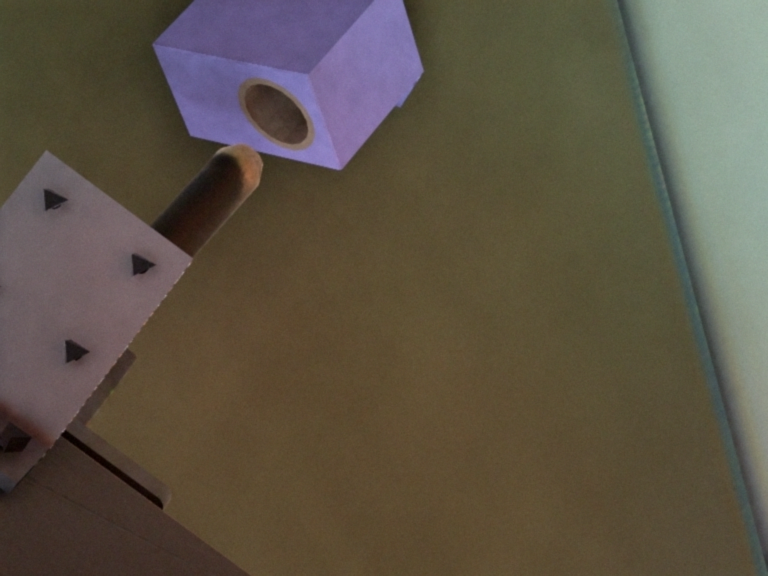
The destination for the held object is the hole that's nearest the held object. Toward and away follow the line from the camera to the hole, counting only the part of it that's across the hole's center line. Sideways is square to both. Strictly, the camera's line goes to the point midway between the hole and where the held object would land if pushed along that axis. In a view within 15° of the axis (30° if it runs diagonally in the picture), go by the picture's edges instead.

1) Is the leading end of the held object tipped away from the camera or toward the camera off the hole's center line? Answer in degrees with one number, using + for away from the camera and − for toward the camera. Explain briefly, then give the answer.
Leading end at (248, 156)
20 mm back along its center line: (195, 215)
If it were straight, that would be at (196, 216)
The difference has a component of 0.4 px toward the camera
At about 2.29 px/mm, that's 0.4 / 2.29 = 0.2 mm
Its back end leans asin(0.2 / 20) = 1° that way, so its leading end points away from the camera
Answer: 1
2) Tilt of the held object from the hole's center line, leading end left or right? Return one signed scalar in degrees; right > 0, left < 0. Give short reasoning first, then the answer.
Leading end at (248, 156)
20 mm back along its center line: (195, 215)
If it were straight, that would be at (196, 216)
The difference has a component of 1.2 px left
At about 4.68 px/mm, that's 1.2 / 4.68 = 0.3 mm
Its back end leans asin(0.3 / 20) = 1° that way, so its leading end points right
Answer: 1
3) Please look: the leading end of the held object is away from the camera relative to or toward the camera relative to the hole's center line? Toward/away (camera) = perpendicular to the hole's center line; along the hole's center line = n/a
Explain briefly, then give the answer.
Leading end at (248, 156), hole at (276, 114)
Gap along the axis ≈ 16.7 mm
Pushed straight in, it lands at (290, 109)
Its miss has a component of 12.9 px toward the camera
Scale that way ≈ 2.45 px/mm
Offset = 12.9 / 2.45 = 5.3 mm
Answer: Toward
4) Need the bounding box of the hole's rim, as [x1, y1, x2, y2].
[244, 84, 308, 144]
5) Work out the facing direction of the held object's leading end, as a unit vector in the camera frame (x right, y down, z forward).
[0.53, -0.66, 0.53]
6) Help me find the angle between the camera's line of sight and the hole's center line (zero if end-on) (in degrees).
57°
